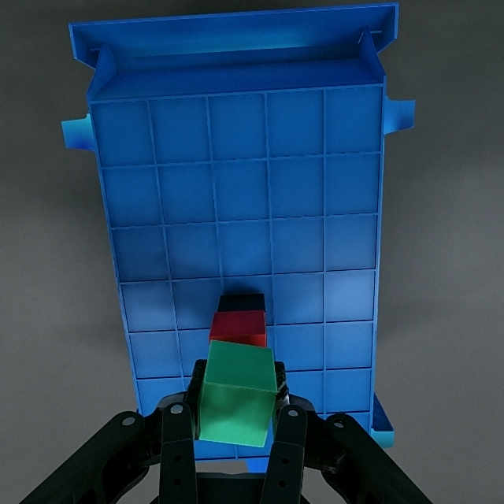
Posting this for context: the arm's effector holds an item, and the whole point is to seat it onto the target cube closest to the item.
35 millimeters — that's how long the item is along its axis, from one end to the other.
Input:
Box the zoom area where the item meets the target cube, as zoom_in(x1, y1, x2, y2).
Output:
zoom_in(160, 310, 300, 450)
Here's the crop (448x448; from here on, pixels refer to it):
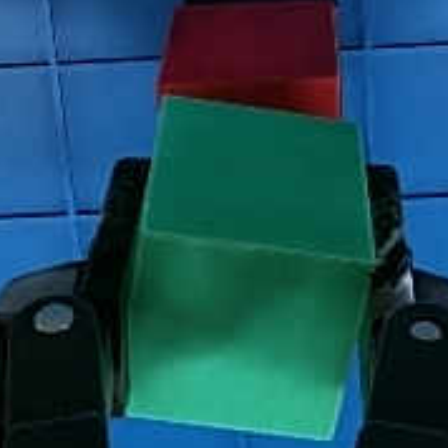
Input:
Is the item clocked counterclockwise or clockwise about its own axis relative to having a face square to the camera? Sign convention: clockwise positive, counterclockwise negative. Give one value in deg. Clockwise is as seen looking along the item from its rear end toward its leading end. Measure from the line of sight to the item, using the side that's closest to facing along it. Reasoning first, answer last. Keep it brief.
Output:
Across its leading end, its midline runs from (149, 176) to (341, 203)
Square to the camera, that would run from (148, 186) to (343, 192)
So it's rolled about 7° clockwise
Answer: 7
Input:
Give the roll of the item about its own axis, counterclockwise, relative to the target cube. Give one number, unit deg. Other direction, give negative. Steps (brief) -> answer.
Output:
Across its leading end, its midline runs from (149, 176) to (341, 203)
Matched to the target cube, that would run from (149, 194) to (343, 184)
So it's rolled about 13° clockwise
Answer: -13
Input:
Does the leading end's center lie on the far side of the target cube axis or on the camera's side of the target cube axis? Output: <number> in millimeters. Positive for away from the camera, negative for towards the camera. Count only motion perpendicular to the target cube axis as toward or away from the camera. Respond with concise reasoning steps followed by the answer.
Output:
Leading end at (246, 189), target cube at (252, 162)
Gap along the axis ≈ 15.3 mm
Pushed straight on, it lands at (249, 142)
Its miss has a component of 19.7 px towards the camera
Scale that way ≈ 4.59 px/mm
Offset = 19.7 / 4.59 = 4.3 mm
Answer: -4.3
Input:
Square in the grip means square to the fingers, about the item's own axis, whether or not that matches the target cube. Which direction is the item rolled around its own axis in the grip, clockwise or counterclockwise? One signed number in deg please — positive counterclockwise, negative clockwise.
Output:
-10
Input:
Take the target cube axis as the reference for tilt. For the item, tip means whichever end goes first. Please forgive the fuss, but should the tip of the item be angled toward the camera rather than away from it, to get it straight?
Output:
No
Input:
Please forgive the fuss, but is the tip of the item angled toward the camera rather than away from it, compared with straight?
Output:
Yes
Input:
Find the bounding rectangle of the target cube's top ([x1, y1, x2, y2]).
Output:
[154, 76, 346, 245]
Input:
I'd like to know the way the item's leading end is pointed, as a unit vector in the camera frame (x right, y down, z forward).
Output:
[-0.01, -0.33, 0.94]
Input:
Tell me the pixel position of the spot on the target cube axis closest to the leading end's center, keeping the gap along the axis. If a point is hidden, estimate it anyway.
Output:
(249, 210)
